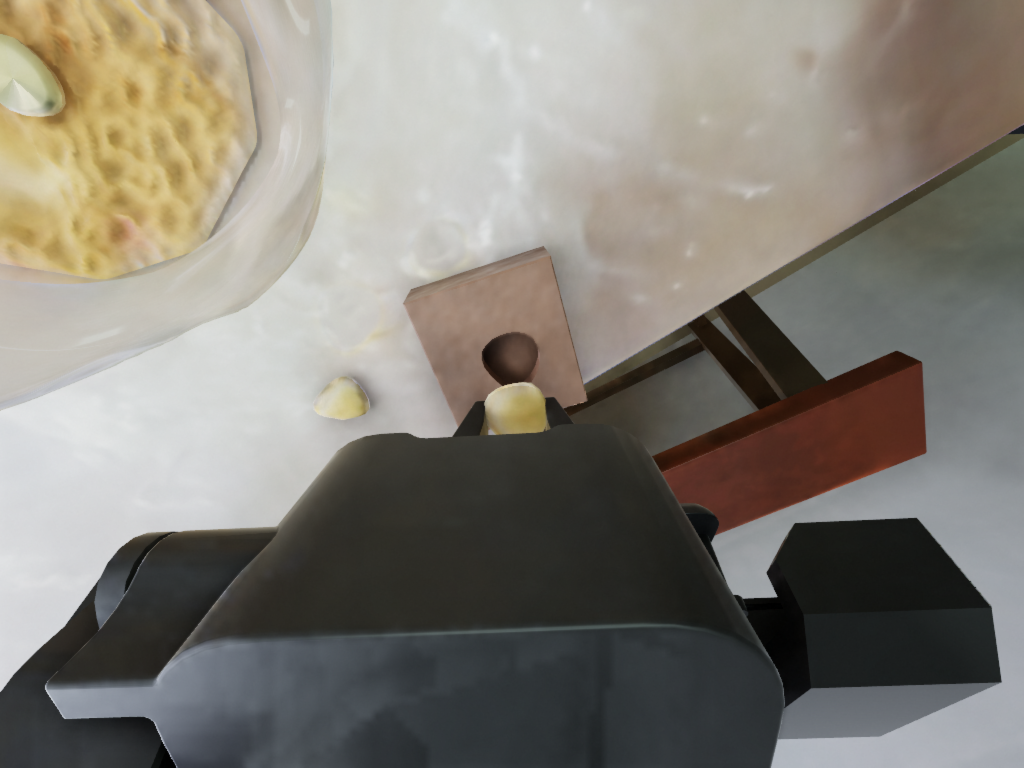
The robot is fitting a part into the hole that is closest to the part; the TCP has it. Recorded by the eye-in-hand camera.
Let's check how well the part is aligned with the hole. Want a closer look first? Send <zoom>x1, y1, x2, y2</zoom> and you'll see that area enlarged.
<zoom>410, 290, 580, 460</zoom>
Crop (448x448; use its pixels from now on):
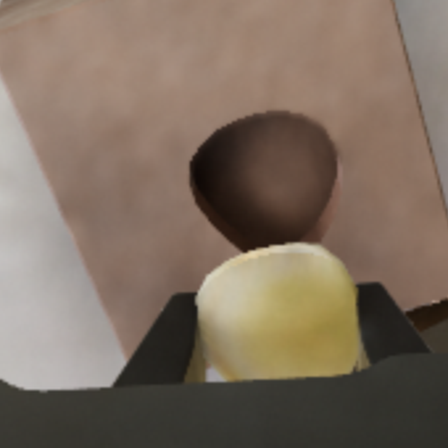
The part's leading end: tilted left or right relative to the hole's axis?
right
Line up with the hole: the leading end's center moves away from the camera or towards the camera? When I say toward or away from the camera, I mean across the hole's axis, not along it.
towards
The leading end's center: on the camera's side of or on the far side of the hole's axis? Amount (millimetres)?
far side, 5.1 mm
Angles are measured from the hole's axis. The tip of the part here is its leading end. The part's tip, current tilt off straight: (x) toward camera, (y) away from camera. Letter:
x
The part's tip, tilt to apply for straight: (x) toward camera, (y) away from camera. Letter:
y
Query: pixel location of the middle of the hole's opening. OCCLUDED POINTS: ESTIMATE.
(271, 190)
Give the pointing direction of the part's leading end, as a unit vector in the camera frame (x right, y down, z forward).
[-0.01, -0.52, 0.85]
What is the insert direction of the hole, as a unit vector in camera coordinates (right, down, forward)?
[-0.06, -0.46, 0.88]
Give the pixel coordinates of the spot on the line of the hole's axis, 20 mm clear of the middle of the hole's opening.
(279, 243)
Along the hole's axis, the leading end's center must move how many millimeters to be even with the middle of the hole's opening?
32.7 mm
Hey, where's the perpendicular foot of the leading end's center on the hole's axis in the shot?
(285, 281)
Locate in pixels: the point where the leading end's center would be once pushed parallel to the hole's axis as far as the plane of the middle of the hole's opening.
(271, 217)
